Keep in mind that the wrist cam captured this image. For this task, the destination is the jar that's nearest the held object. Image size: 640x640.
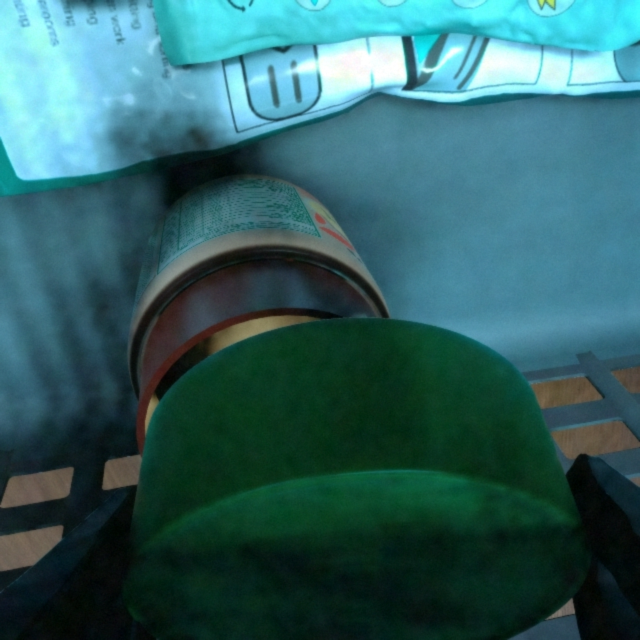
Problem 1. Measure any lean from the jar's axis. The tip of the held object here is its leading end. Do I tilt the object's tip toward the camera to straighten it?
No.
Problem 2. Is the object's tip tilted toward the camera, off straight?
Yes.
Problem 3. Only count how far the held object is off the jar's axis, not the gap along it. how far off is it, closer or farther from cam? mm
closer, 10.5 mm
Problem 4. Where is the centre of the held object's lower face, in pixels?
x=344, y=458
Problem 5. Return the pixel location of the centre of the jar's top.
x=279, y=428
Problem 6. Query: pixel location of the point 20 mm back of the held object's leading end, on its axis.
x=355, y=572
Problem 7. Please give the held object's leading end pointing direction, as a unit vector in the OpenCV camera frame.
[-0.05, -0.68, 0.73]
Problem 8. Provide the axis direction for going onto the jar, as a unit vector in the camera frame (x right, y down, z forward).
[-0.19, -0.50, 0.84]
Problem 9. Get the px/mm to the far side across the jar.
3.6
